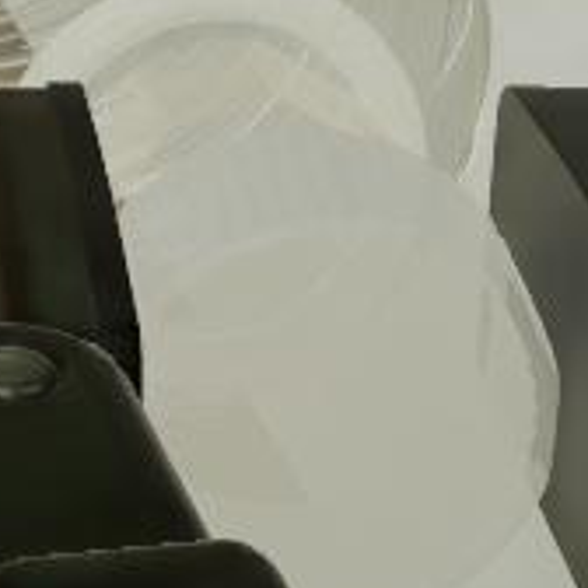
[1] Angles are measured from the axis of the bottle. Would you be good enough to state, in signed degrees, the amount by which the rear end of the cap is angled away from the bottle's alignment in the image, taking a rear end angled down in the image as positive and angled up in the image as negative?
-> +4°
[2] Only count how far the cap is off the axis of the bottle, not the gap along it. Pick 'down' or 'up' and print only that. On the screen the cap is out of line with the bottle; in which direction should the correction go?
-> up
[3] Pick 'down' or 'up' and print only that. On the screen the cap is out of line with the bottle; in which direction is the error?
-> down
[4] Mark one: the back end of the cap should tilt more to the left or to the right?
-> right
